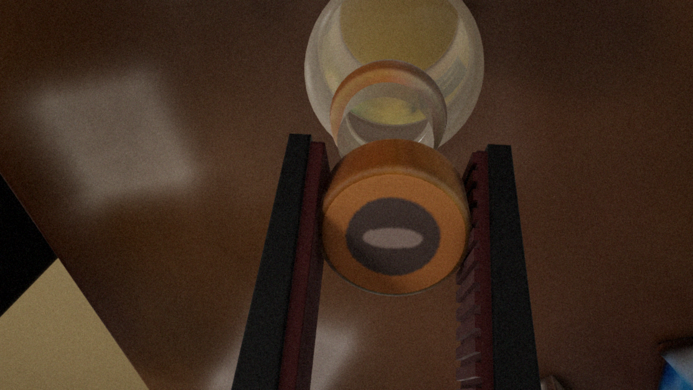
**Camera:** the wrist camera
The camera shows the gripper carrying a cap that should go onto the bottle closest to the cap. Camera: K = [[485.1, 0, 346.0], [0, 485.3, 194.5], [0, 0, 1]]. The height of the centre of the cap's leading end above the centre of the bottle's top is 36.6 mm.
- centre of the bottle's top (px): (386, 126)
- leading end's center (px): (393, 204)
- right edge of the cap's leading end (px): (465, 209)
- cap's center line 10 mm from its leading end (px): (392, 228)
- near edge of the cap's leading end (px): (399, 138)
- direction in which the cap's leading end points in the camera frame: [0.10, -0.49, 0.87]
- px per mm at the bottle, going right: 3.5
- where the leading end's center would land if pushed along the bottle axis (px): (397, 136)
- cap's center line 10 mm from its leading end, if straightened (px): (392, 230)
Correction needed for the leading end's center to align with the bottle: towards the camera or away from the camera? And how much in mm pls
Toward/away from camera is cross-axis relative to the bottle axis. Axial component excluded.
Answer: towards, 3.0 mm
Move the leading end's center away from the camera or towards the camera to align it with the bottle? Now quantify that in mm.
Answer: towards, 3.0 mm
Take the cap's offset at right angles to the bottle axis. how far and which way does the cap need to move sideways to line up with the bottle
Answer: 3.3 mm left
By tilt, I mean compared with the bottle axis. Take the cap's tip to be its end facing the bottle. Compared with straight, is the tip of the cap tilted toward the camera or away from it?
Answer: The tip is tilted 2.4° away from the camera.
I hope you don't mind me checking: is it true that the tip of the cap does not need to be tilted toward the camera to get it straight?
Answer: No
